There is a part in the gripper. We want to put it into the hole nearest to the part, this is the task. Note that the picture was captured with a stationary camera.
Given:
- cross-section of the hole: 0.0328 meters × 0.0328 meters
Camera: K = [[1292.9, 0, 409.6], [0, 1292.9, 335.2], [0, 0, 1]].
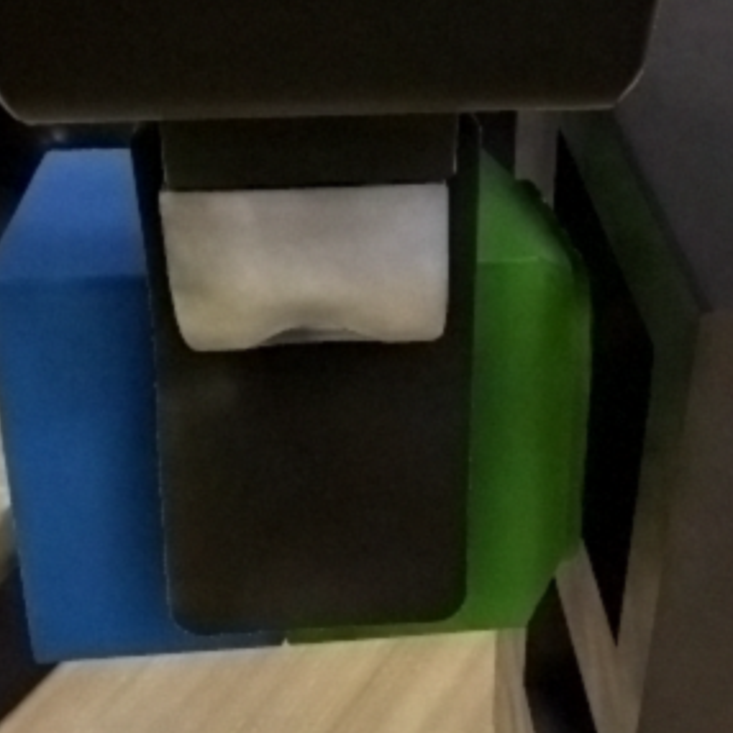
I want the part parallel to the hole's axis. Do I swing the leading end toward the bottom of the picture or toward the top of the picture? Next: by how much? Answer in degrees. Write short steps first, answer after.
Leading end at (552, 362)
30 mm back along its center line: (203, 379)
If it were straight, that would be at (204, 392)
The difference has a component of 13.3 px toward the top of the picture
At about 11.81 px/mm, that's 13.3 / 11.81 = 1.1 mm
Its rear end leans asin(1.1 / 30) = 2° that way, so its leading end points toward the bottom of the picture
Answer: up, 2°

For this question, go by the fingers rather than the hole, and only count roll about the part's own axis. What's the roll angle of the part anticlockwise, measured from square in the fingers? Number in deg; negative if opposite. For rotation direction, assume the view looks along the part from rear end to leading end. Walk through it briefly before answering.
Across its leading end, its midline runs from (546, 495) to (559, 215)
Square in the fingers, that would run from (545, 494) to (560, 216)
So it's rolled about 1° anticlockwise
Answer: 1

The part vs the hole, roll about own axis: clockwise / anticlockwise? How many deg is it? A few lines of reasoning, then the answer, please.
Across its leading end, its midline runs from (546, 495) to (559, 215)
Matched to the hole, that would run from (539, 474) to (567, 232)
So it's rolled about 14° anticlockwise
Answer: anticlockwise, 14°

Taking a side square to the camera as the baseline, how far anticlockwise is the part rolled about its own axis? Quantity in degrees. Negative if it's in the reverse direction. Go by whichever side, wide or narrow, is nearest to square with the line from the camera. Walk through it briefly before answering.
Across its leading end, its midline runs from (546, 495) to (559, 215)
Square to the camera, that would run from (560, 517) to (544, 208)
So it's rolled about 26° clockwise
Answer: -26

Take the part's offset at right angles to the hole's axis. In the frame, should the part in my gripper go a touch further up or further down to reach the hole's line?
down
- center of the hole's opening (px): (586, 380)
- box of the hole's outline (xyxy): [540, 123, 656, 650]
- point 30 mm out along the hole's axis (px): (242, 411)
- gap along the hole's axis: 3.0 mm
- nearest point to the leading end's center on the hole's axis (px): (553, 383)
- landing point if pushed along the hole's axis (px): (586, 359)
